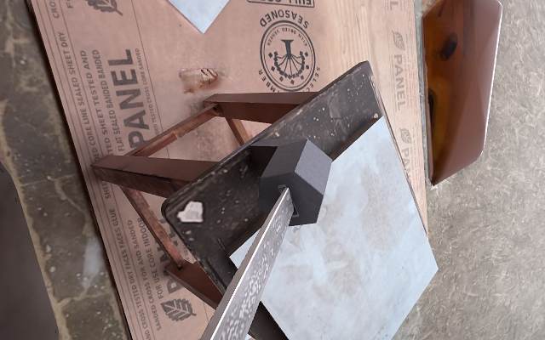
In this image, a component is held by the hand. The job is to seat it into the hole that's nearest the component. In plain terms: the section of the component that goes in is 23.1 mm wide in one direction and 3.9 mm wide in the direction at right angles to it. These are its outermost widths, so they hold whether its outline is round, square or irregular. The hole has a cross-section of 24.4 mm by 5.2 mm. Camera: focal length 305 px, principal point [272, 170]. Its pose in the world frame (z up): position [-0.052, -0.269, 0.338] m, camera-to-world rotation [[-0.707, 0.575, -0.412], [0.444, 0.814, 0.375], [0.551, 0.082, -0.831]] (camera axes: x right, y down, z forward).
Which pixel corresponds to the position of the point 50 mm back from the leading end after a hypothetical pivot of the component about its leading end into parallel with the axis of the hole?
[267, 254]

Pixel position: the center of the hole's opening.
[288, 201]

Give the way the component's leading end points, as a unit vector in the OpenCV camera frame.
[0.33, -0.56, 0.76]

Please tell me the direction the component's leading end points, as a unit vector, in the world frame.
[-0.87, -0.02, -0.50]

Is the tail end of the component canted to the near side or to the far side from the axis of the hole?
Far side

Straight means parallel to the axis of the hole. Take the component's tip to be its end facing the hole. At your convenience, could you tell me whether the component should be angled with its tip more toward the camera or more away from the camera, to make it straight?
Away

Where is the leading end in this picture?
[289, 199]

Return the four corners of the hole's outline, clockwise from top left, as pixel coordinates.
[278, 187], [285, 186], [298, 214], [291, 215]

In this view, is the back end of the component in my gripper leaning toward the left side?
Yes

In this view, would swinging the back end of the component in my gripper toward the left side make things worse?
Yes

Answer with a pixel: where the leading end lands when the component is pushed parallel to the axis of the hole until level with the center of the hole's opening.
[291, 194]

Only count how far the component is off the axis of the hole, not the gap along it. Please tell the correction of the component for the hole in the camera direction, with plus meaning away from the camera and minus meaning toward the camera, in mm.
+6 mm

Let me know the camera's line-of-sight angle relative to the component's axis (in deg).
43.8°

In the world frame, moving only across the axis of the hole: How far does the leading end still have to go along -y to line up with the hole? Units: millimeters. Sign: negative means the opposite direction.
-5

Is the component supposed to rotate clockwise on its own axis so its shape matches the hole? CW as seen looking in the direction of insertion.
No

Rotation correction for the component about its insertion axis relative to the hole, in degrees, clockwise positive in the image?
-11.0

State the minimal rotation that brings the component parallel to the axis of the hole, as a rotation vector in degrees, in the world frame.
[1, -5, -1]
